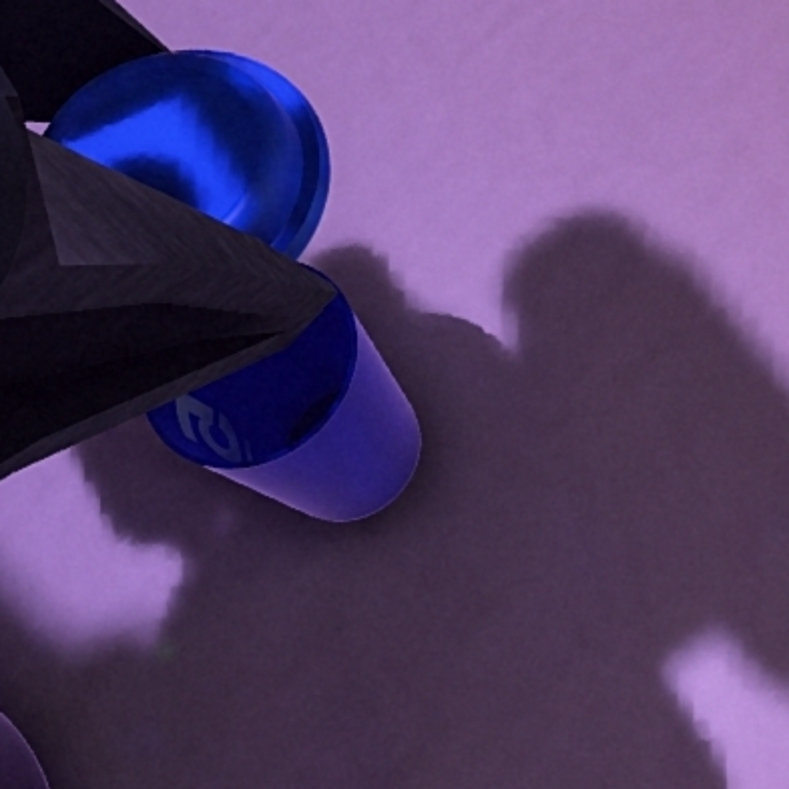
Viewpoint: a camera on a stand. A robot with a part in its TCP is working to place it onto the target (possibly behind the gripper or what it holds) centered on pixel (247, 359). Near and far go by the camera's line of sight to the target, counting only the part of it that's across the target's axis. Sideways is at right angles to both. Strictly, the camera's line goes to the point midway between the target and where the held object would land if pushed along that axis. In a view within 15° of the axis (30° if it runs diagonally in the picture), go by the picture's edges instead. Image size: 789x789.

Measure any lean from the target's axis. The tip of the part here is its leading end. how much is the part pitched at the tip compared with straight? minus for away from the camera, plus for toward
-4°

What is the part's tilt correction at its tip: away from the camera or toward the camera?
The tip needs 4° toward the camera.

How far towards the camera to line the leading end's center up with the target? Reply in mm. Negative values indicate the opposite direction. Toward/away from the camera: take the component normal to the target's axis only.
11

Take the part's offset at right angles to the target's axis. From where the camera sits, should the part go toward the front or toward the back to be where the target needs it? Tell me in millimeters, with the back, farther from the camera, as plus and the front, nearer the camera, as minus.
-11 mm

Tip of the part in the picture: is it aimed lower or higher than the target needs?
lower

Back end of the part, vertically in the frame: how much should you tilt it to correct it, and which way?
3°, down

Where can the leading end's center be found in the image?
(180, 192)

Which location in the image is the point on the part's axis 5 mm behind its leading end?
(161, 168)

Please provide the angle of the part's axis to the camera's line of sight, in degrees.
41°

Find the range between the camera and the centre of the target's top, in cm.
15.3 cm

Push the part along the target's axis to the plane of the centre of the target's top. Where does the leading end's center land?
(249, 265)

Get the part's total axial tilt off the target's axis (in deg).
5°
